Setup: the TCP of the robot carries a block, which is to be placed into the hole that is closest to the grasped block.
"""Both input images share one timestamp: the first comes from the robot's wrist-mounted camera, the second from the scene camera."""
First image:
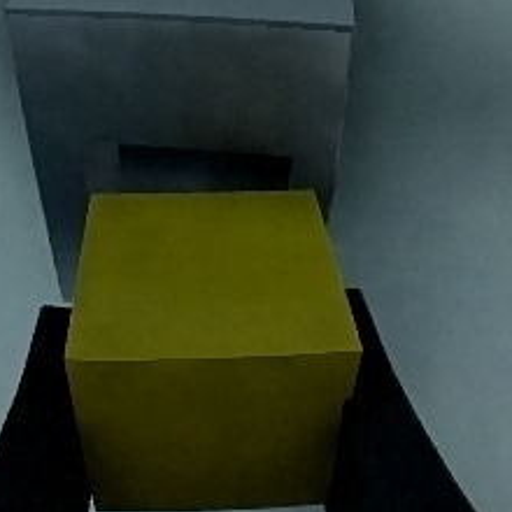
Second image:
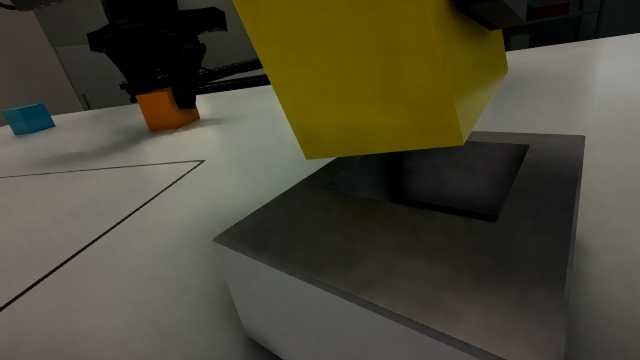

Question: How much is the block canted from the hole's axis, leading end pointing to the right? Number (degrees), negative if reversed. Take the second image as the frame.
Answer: 13
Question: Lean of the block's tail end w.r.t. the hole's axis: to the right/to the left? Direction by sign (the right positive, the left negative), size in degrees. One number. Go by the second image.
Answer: -13
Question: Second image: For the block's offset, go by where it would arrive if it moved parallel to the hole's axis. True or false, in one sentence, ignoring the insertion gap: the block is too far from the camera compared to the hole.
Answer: True, it is too far from the camera.
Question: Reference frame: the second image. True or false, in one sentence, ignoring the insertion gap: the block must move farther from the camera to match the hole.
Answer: False, it must not move farther from the camera.
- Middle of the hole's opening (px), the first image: (186, 227)
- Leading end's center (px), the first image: (202, 278)
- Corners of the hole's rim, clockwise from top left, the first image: (79, 139), (292, 157), (278, 300), (101, 281)
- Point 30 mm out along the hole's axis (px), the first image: (159, 342)
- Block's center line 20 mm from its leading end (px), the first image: (207, 353)
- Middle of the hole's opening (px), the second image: (426, 166)
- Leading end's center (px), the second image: (405, 116)
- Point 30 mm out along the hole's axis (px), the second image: (423, 44)
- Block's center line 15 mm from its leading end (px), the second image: (388, 59)
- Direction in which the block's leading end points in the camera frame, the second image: [0.39, 0.84, 0.38]
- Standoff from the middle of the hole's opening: 13.1 mm
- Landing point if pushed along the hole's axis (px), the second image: (408, 163)
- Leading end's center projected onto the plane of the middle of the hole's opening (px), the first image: (211, 231)
